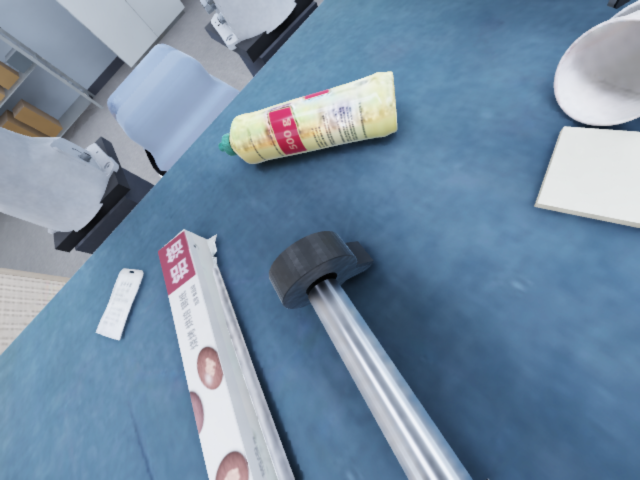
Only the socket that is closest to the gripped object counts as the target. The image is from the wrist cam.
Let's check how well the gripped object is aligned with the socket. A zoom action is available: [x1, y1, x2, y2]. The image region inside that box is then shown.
[270, 240, 430, 400]
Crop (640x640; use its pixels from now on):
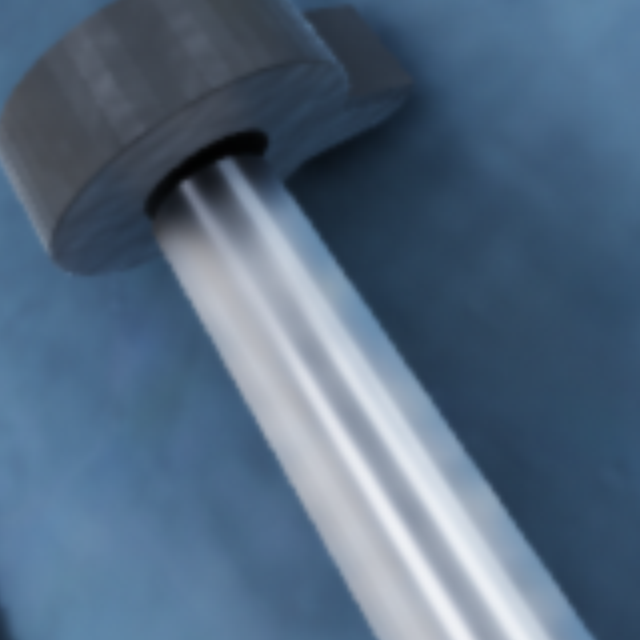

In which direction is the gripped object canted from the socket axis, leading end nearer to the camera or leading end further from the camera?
further

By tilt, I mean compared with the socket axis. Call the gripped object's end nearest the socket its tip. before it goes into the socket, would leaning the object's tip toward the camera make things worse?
no

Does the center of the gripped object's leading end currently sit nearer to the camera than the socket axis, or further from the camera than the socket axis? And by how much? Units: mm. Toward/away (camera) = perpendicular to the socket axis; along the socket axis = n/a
Can't tell exactly from this view: probably between 3.0 mm nearer and 8.0 mm further. I'd look again from closer, or from another side.

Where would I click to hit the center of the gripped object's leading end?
x=212, y=199

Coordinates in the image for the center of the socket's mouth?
x=207, y=175

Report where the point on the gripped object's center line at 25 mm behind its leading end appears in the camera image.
x=273, y=299

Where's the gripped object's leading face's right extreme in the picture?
x=268, y=162

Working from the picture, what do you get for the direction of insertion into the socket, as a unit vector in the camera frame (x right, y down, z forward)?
[-0.51, -0.72, 0.48]

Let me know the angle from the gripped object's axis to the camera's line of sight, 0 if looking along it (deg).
63

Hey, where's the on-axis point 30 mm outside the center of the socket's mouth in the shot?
x=287, y=300

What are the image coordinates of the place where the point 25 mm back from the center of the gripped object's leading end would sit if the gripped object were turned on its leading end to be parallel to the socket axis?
x=277, y=303

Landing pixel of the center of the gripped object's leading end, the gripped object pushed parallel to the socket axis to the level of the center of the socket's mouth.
x=202, y=184
